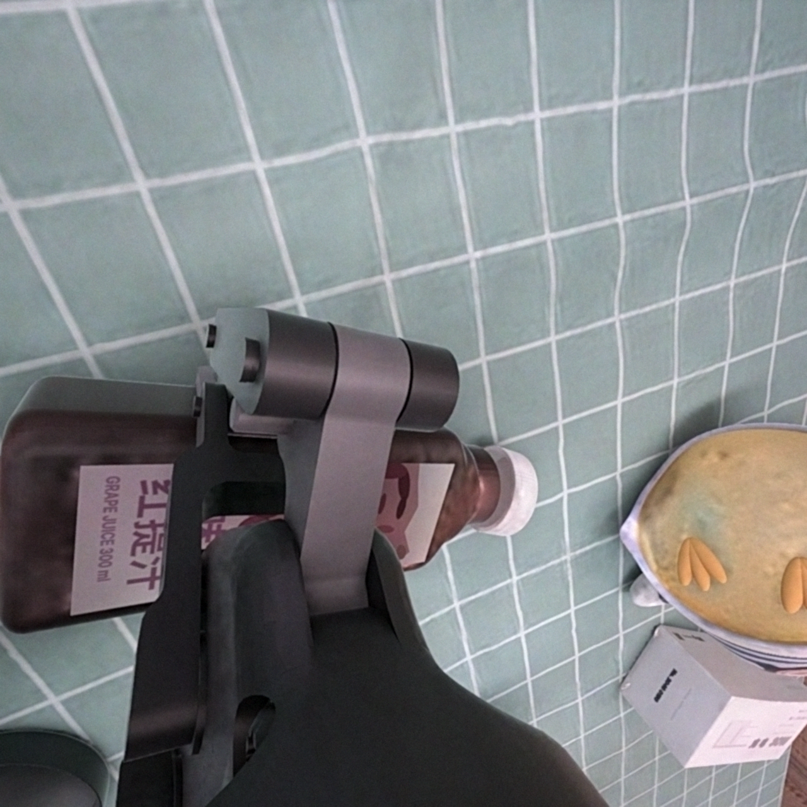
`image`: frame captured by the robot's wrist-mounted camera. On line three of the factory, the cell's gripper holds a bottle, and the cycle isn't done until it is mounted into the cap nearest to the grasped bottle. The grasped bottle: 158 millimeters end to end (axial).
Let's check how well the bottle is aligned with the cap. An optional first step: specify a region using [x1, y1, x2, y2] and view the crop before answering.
[370, 390, 560, 580]
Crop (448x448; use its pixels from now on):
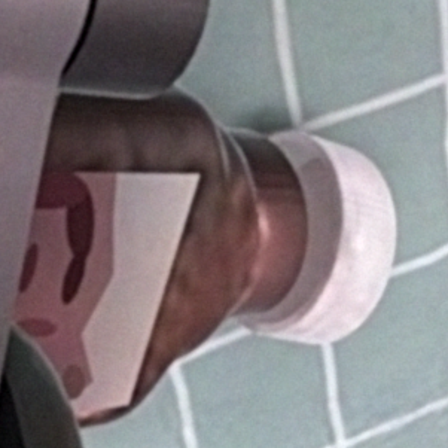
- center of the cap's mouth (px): (273, 230)
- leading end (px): (240, 221)
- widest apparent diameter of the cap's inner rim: 185 px
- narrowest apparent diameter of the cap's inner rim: 113 px
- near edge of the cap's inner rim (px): (333, 245)
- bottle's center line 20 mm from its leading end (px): (161, 224)
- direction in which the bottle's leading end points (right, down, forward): [0.83, 0.08, 0.56]
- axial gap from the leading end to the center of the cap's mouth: 8.3 mm
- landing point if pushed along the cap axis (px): (274, 230)
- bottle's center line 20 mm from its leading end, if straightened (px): (154, 199)
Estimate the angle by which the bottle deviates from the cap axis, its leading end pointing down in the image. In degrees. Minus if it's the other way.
-12
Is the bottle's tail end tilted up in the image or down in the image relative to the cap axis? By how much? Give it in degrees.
12 degrees down
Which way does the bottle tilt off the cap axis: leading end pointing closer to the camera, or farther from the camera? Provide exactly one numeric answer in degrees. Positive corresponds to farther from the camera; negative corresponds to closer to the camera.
10
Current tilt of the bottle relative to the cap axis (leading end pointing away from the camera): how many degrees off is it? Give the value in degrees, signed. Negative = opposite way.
10
